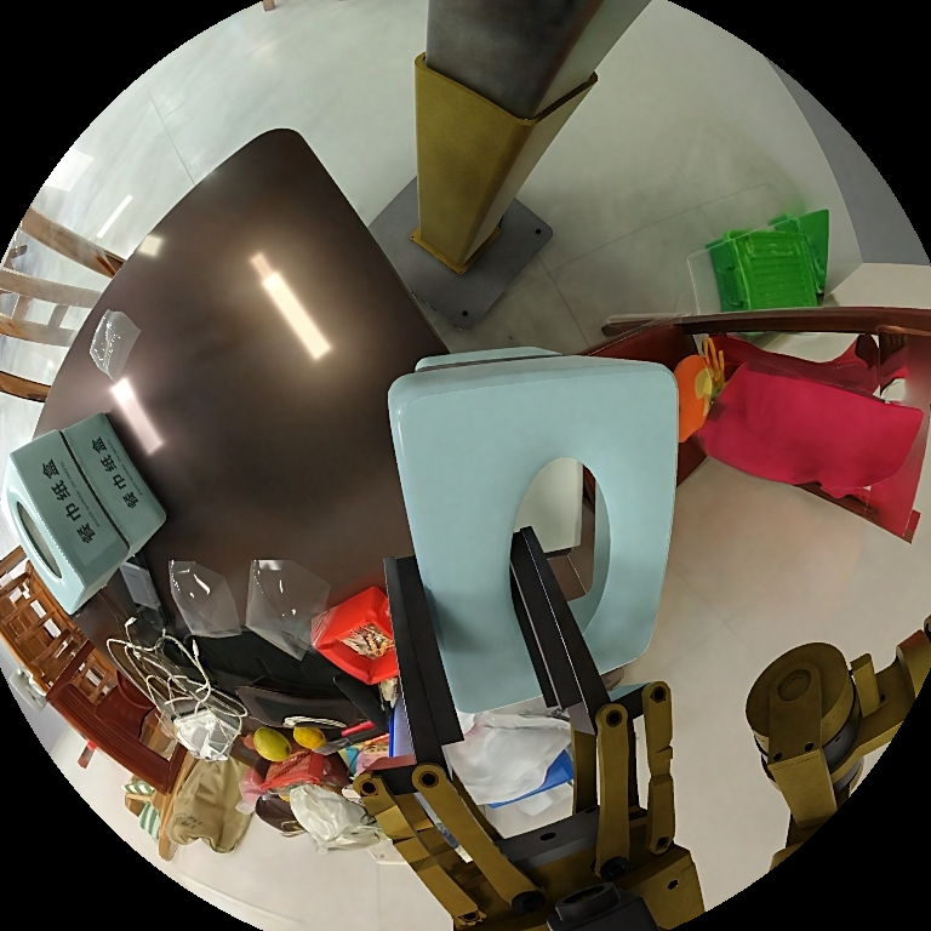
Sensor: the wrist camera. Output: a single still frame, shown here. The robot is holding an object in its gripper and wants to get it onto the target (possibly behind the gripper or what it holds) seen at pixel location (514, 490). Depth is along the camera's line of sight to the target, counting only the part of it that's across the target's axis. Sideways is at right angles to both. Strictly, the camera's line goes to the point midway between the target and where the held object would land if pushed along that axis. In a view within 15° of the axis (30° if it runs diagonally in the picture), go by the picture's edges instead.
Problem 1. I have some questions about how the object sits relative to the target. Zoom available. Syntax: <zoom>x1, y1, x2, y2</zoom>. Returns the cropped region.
<zoom>200, 300, 680, 780</zoom>
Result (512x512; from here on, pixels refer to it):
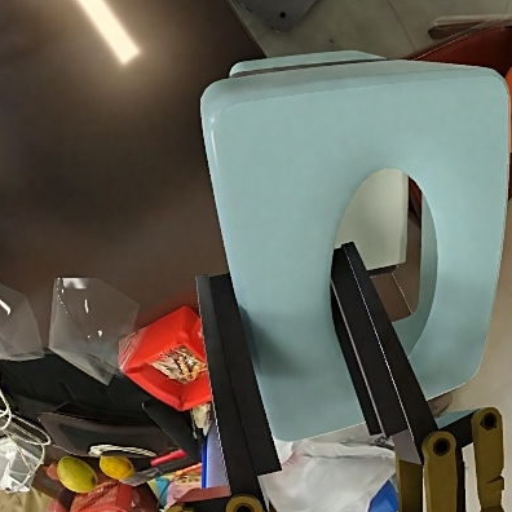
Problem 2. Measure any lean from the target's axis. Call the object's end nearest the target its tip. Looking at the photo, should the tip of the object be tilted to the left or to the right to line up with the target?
To the right.
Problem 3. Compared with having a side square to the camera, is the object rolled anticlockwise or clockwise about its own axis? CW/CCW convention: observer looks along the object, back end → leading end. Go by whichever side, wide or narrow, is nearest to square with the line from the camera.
clockwise
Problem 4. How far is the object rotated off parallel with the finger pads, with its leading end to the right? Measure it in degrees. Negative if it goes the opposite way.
2
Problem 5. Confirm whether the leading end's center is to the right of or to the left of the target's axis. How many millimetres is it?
left, 6.5 mm
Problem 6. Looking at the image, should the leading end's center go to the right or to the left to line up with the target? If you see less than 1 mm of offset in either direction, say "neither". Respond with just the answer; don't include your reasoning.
right
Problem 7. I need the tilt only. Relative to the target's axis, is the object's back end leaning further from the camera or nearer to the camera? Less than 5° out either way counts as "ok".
ok
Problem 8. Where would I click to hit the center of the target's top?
(335, 204)
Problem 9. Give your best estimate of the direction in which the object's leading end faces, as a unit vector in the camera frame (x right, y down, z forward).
[-0.19, -0.25, 0.95]
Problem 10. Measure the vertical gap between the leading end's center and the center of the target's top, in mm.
19.4 mm
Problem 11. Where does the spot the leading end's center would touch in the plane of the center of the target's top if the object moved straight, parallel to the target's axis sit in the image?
(324, 209)
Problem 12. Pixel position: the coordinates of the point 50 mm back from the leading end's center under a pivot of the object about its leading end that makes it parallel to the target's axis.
(360, 277)
